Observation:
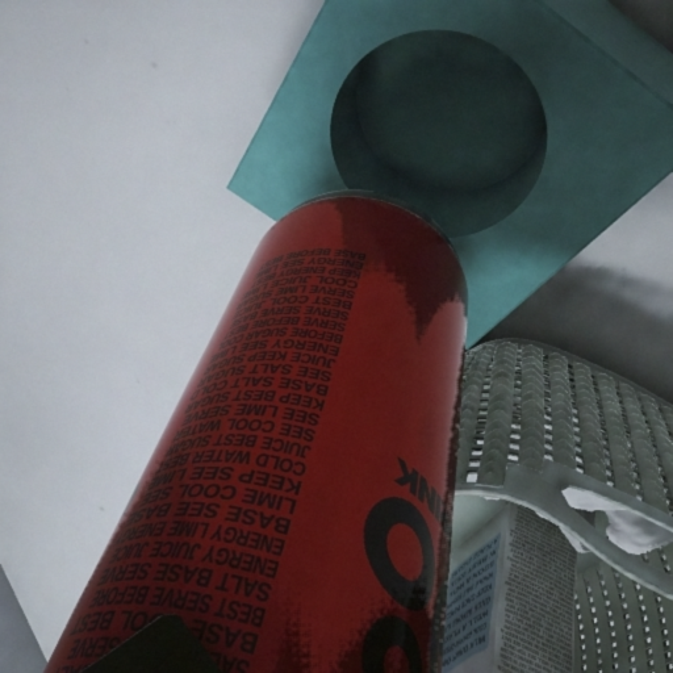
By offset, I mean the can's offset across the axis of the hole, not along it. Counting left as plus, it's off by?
3.9 mm
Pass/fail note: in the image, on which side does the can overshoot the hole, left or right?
Left
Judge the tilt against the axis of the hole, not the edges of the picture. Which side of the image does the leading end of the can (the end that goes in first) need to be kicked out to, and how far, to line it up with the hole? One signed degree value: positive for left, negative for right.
-5.1°
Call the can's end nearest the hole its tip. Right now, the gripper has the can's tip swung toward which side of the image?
Left
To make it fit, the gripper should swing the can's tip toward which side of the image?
Right
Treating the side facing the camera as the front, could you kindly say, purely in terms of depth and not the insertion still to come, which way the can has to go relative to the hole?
Toward the front
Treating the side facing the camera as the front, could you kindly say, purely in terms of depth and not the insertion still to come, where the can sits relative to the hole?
Behind it
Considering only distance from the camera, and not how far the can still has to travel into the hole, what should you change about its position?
Move it closer to the camera
